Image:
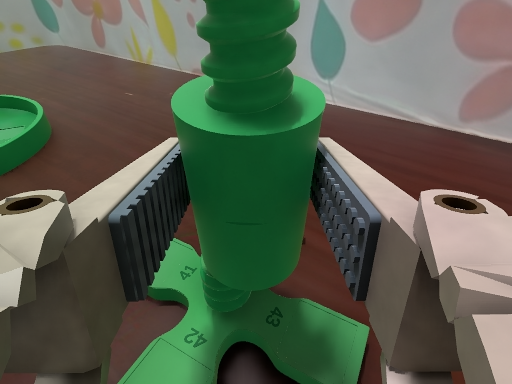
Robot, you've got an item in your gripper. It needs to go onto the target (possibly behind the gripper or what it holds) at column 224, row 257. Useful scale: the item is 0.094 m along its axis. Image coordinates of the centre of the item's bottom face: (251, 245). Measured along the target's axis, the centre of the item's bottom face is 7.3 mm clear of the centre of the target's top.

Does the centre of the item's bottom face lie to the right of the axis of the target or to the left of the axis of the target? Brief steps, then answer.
Leading end at (251, 245), target at (224, 257)
Gap along the axis ≈ 7.3 mm
Pushed straight on, it lands at (251, 257)
Its miss has a component of 26.9 px to the right
Scale that way ≈ 2.25 px/mm
Offset = 26.9 / 2.25 = 12.0 mm
Answer: Right
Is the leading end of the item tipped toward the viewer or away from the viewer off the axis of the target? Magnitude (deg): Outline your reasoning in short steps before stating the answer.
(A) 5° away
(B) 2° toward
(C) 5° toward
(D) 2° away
Leading end at (251, 245)
50 mm back along its center line: (249, 147)
If it were straight, that would be at (250, 141)
The difference has a component of 6.0 px toward the viewer
At about 1.49 px/mm, that's 6.0 / 1.49 = 4.0 mm
Its back end leans asin(4.0 / 50) = 5° that way, so its leading end points away from the viewer
Answer: A
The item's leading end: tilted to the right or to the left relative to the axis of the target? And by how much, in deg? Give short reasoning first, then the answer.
Leading end at (251, 245)
50 mm back along its center line: (249, 147)
If it were straight, that would be at (250, 141)
The difference has a component of 2.1 px to the left
At about 3.11 px/mm, that's 2.1 / 3.11 = 0.7 mm
Its back end leans asin(0.7 / 50) = 1° that way, so its leading end points to the right
Answer: 1° right
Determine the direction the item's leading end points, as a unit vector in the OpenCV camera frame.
[0.00, 0.74, 0.67]
